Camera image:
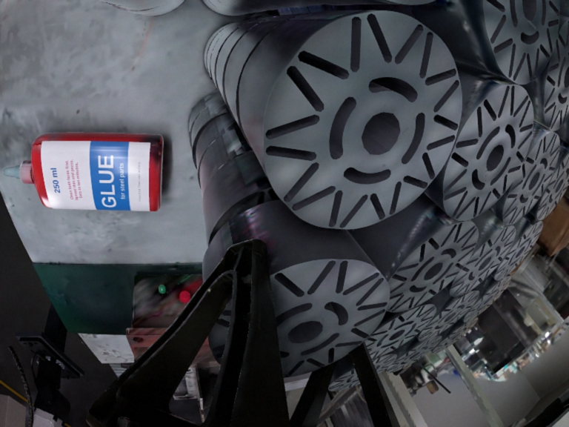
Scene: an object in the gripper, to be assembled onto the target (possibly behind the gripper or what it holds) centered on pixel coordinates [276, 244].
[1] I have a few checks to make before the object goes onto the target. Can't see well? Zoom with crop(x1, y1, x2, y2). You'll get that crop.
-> crop(100, 80, 410, 390)
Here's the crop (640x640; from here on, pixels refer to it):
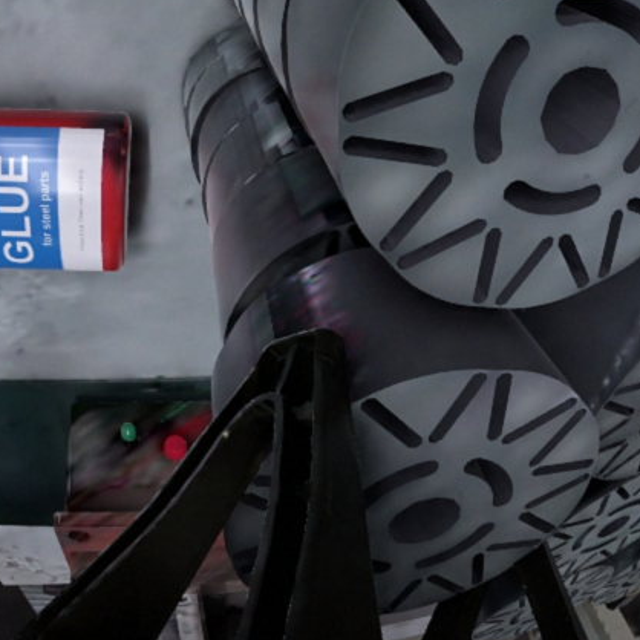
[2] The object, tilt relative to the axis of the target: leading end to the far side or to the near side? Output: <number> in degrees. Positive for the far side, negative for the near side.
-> 7.0
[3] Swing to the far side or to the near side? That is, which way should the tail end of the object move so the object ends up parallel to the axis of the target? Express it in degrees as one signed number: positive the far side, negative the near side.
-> 7.0
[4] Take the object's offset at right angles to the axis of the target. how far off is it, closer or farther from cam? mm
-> closer, 3.0 mm
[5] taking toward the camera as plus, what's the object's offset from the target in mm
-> +3.0 mm
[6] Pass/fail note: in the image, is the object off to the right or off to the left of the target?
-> Off to the left
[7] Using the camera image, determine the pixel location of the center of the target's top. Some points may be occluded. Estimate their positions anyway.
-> (365, 340)
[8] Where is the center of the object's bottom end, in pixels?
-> (370, 386)
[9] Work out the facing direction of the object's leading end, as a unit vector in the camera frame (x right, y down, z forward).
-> [-0.27, -0.49, 0.83]
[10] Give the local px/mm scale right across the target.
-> 3.8
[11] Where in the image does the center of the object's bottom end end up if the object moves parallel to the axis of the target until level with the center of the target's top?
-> (351, 337)
